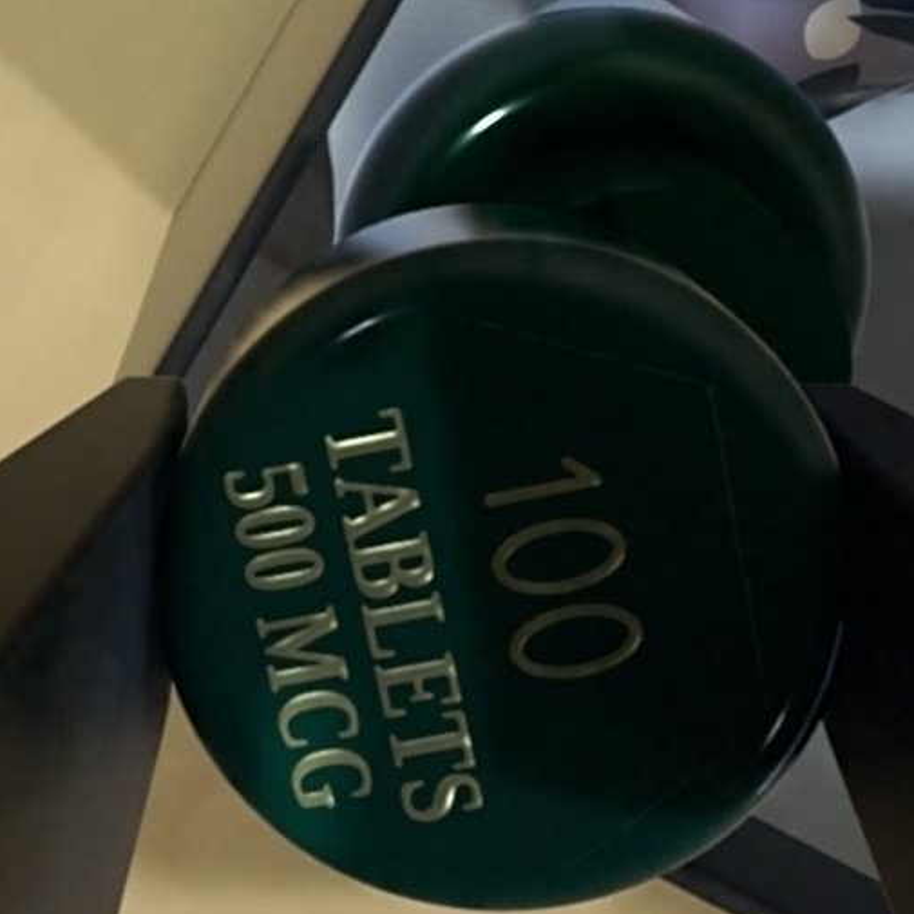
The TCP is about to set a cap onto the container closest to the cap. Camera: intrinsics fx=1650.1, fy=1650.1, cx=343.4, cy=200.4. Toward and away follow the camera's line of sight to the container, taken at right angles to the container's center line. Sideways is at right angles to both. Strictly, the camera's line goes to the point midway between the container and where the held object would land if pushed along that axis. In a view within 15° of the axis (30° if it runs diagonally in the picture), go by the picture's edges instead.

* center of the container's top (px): (656, 378)
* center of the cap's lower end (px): (484, 495)
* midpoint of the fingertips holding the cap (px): (464, 455)
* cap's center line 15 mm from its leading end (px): (503, 578)
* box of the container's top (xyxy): [460, 189, 852, 558]
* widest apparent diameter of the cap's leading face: 596 px
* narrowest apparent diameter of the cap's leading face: 570 px
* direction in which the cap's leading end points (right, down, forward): [0.01, -0.14, 0.99]
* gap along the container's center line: 21.1 mm
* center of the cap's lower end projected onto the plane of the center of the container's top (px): (458, 383)
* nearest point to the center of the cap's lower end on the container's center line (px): (718, 489)
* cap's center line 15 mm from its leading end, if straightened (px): (508, 604)
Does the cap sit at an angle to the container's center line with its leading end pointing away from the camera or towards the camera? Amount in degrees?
away, 6°
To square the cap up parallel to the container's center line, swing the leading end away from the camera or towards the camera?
towards
